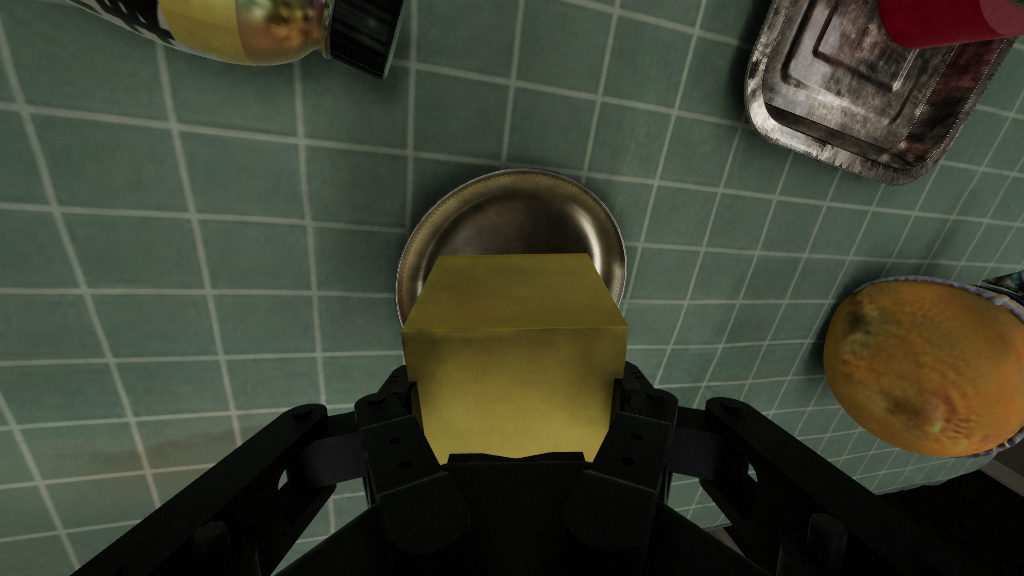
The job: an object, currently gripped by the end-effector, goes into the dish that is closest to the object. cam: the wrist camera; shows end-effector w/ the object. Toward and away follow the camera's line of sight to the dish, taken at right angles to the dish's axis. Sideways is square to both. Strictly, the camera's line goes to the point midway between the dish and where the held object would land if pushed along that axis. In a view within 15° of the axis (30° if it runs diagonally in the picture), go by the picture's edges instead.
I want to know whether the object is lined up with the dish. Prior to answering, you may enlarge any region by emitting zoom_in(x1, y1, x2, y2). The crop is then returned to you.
zoom_in(200, 70, 650, 520)
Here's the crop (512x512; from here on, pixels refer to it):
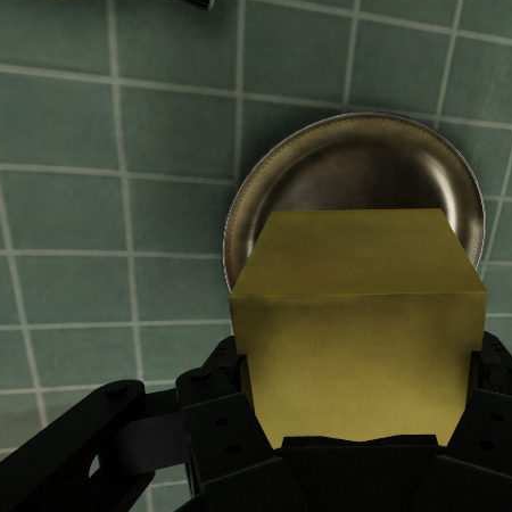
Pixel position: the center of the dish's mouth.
[362, 252]
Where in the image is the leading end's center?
[356, 283]
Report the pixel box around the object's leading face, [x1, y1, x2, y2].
[270, 207, 441, 349]
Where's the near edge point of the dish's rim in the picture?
[293, 137]
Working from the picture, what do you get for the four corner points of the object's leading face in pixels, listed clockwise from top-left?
[270, 209], [441, 207], [431, 347], [283, 349]
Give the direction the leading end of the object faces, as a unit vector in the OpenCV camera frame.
[-0.01, -0.41, 0.91]
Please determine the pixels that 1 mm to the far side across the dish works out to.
1.7
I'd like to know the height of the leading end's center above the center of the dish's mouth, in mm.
27 mm
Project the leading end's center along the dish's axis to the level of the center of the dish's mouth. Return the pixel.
[342, 258]
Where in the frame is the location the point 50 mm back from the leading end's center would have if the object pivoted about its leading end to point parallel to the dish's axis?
[394, 351]
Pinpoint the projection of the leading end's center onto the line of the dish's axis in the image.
[378, 276]
